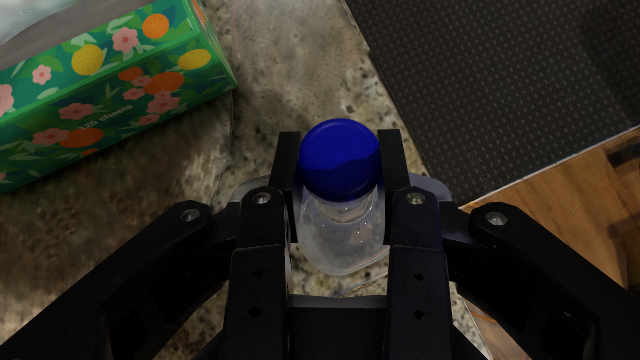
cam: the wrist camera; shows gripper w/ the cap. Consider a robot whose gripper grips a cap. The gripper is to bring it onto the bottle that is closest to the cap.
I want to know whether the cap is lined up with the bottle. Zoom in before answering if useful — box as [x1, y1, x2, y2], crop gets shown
[260, 100, 400, 240]
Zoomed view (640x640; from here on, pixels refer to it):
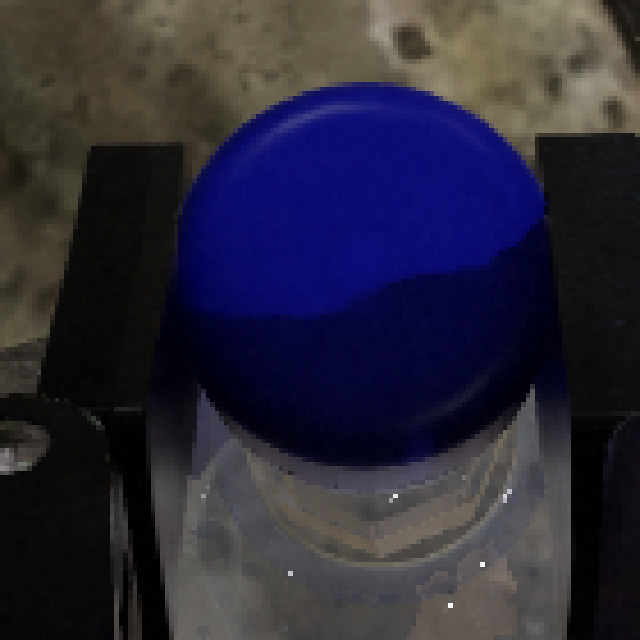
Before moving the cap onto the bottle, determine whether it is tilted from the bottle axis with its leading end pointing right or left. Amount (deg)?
Left, 1 deg
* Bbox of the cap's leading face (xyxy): [191, 149, 545, 495]
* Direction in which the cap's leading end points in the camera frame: [0.06, 0.18, 0.98]
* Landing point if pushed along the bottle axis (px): (370, 336)
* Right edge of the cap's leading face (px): (545, 317)
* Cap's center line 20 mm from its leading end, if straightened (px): (356, 263)
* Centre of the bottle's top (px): (375, 401)
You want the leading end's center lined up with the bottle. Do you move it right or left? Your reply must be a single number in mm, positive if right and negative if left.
0.4
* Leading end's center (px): (367, 319)
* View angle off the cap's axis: 12 deg
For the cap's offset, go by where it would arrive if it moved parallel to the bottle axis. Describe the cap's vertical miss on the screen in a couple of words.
Too far up
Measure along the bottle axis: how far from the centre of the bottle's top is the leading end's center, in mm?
Hard to tell when looking along the axis: probably 0 to 17 mm. A side view would help.
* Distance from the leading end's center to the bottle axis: 5.7 mm
